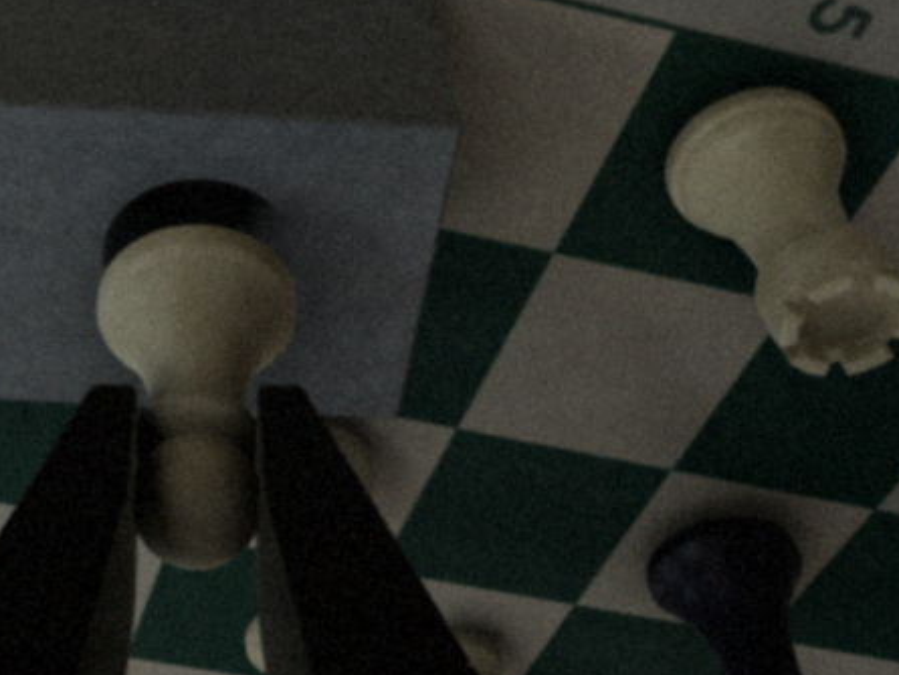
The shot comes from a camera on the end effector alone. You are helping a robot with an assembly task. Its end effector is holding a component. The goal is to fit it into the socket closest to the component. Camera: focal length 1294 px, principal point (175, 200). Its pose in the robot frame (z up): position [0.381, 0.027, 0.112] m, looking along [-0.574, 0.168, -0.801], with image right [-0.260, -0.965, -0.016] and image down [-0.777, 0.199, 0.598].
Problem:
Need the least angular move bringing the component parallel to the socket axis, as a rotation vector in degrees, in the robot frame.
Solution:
[0, 2, 0]
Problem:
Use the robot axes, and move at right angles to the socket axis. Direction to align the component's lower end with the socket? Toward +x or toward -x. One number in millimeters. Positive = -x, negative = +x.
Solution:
2.5
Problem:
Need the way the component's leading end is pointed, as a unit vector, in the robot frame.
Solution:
[0.03, 0.00, -1.00]
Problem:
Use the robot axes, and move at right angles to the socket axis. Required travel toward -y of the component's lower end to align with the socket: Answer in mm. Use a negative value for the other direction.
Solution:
-0.4
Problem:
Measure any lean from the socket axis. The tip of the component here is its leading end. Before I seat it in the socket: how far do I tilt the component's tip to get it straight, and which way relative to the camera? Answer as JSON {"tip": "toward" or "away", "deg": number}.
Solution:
{"tip": "away", "deg": 2}
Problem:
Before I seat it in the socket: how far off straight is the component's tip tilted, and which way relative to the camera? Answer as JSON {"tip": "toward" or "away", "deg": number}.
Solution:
{"tip": "toward", "deg": 2}
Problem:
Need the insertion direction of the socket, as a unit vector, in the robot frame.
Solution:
[0.00, 0.00, -1.00]
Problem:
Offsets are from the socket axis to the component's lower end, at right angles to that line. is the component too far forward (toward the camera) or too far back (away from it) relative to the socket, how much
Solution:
too far forward, 2.5 mm
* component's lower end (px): (196, 295)
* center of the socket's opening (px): (198, 257)
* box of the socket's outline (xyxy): [102, 179, 295, 328]
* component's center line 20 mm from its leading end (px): (196, 442)
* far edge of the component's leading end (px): (196, 364)
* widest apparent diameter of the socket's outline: 193 px
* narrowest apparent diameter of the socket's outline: 149 px
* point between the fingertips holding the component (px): (184, 422)
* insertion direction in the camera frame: [0.02, -0.60, 0.80]
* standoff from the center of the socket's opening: 9.4 mm
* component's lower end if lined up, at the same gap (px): (198, 313)
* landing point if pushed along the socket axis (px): (197, 239)
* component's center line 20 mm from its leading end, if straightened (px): (196, 438)
